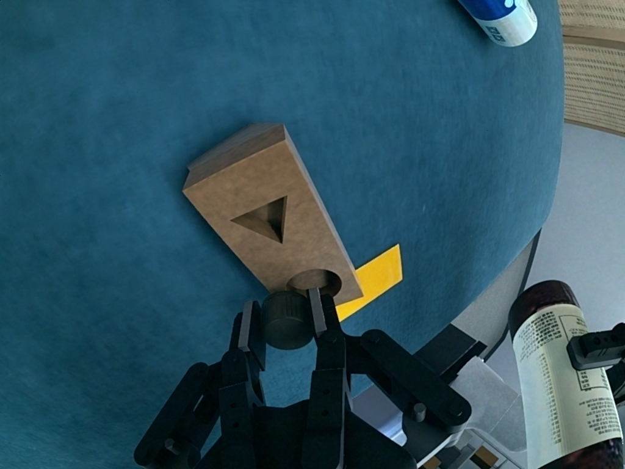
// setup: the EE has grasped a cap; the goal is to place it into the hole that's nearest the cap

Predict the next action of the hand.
Swing the cap's rear end 11° away from the viewer, pivoting on its leading end. Move the cap 18 mm to the right. Then guide it straight in.
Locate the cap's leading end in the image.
(286, 309)
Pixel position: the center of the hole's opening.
(313, 287)
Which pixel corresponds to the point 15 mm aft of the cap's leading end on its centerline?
(287, 329)
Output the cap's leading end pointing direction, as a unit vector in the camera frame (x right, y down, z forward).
[-0.10, -0.53, 0.84]
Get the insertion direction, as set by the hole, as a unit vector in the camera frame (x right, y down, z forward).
[-0.13, -0.68, 0.72]
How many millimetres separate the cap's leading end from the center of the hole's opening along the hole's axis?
12 mm
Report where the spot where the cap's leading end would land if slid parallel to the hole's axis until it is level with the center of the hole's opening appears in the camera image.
(285, 292)
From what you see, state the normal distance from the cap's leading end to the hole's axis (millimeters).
18 mm
